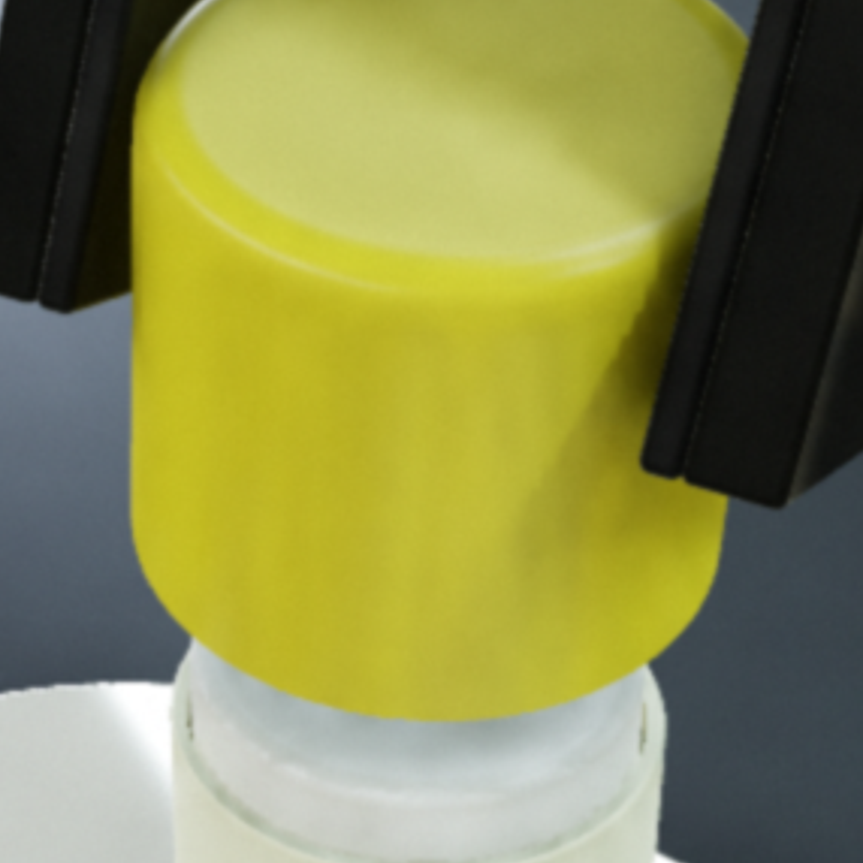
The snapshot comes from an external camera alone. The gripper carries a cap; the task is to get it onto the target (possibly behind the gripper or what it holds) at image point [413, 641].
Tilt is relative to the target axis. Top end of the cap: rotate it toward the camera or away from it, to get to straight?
Away
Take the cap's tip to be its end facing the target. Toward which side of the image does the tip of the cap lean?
Left
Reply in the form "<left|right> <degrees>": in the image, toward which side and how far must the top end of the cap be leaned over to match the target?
left 2
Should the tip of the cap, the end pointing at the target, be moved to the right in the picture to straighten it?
Yes
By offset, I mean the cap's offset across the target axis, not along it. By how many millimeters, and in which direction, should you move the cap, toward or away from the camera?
2.4 mm toward the camera
